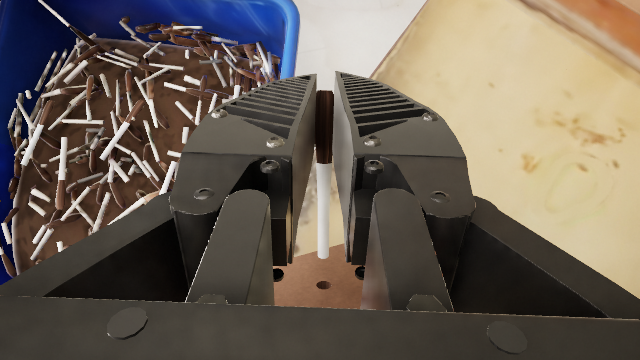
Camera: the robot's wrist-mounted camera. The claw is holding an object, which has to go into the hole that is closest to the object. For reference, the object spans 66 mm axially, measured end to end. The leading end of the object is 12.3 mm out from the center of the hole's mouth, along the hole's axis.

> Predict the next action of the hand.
Swing the object's rear end 2° to the far side, pivoting on its leading end. Shift the object 2.3 mm to the near side. Then guide it straight in.

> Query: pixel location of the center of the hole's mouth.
(323, 285)

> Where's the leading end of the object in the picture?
(323, 255)

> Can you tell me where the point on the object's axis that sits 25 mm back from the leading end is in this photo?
(323, 199)

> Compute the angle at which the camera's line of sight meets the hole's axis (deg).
55

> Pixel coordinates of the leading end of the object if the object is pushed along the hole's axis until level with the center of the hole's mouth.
(323, 281)

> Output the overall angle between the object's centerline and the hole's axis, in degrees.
2
